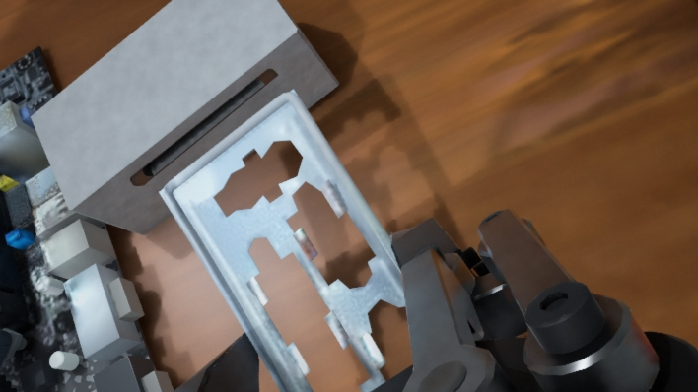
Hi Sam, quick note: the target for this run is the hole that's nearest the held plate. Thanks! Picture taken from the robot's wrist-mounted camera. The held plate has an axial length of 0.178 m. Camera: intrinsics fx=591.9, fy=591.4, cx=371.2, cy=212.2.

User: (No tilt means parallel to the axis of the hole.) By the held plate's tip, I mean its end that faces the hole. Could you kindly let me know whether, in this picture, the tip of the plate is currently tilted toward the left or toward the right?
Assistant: The tip is tilted toward the left.

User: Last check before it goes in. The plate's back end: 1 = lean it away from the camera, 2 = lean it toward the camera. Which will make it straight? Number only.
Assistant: 2

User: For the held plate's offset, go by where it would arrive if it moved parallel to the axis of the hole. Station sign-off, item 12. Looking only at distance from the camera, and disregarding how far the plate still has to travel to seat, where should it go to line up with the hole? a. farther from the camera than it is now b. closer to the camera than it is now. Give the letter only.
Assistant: a

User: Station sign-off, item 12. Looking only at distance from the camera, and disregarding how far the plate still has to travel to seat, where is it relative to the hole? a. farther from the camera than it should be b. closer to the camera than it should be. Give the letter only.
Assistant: b

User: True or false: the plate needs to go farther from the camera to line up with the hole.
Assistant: True
